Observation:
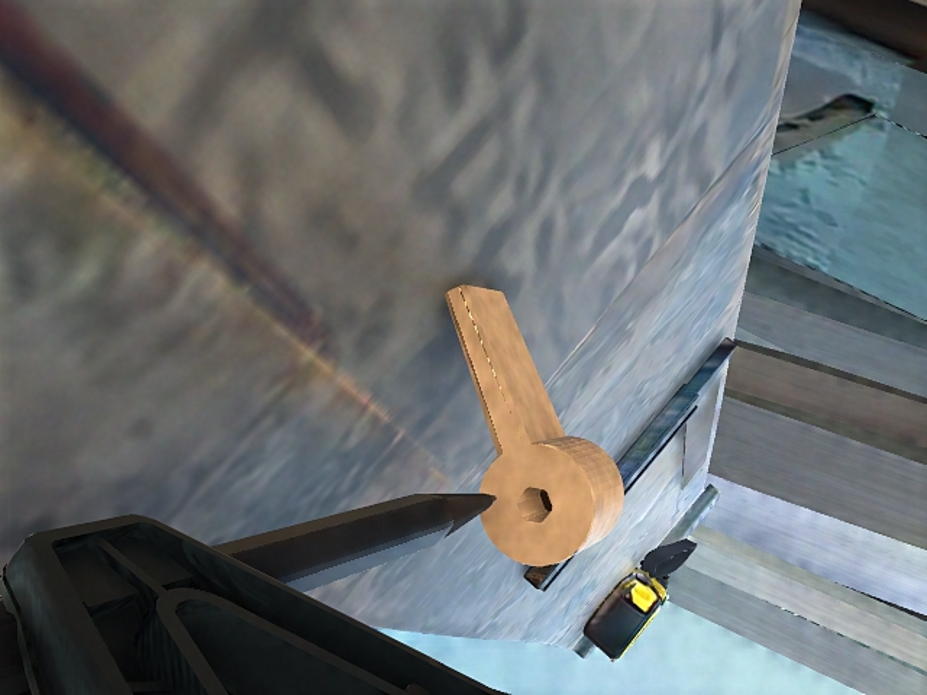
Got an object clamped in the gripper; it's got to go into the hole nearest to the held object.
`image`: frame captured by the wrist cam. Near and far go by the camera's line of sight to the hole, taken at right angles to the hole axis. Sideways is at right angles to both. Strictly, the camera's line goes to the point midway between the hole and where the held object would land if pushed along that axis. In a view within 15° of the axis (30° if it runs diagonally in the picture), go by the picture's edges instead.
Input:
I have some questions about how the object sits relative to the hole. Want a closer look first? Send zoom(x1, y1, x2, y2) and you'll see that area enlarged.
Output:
zoom(390, 410, 580, 600)
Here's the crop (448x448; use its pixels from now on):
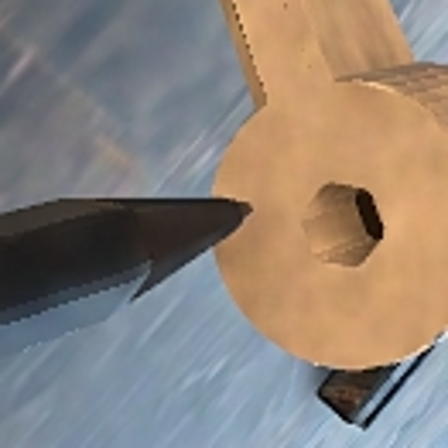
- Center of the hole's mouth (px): (342, 224)
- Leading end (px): (246, 209)
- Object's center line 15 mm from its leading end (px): (141, 241)
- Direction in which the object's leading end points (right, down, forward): [0.45, 0.00, 0.90]
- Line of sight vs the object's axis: 26°
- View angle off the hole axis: 20°
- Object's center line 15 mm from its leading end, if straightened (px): (155, 237)
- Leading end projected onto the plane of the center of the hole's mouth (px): (305, 190)
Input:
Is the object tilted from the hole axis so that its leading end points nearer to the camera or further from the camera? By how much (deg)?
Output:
Nearer, 4°
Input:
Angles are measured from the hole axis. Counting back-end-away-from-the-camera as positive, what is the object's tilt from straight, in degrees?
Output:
4 degrees
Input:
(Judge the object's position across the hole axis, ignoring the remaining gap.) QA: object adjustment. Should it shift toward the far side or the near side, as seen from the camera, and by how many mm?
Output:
Near side, 1.8 mm
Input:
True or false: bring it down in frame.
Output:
True
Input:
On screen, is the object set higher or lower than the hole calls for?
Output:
higher
